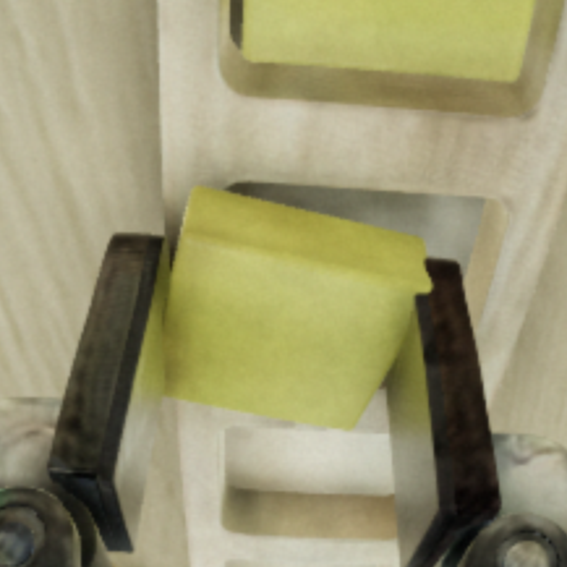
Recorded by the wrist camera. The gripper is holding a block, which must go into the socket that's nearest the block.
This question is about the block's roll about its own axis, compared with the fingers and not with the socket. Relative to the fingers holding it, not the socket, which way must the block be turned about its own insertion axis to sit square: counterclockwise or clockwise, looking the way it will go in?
Counterclockwise
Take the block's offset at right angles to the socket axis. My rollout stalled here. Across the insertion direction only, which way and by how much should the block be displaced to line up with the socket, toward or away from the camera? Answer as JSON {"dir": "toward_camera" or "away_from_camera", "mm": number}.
{"dir": "away_from_camera", "mm": 3}
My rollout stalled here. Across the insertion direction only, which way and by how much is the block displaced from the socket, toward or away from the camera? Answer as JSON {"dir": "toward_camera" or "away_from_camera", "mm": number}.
{"dir": "toward_camera", "mm": 3}
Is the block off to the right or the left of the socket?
It's off to the left.
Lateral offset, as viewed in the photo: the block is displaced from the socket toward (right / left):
Left
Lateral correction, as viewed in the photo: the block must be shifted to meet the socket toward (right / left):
Right
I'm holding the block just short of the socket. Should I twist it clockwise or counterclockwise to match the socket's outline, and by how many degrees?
Counterclockwise, 12 degrees.
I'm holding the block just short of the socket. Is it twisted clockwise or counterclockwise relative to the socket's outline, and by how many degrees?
Clockwise, 12 degrees.
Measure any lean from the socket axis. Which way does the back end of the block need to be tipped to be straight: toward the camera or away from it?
The back end needs to be tipped toward the camera.
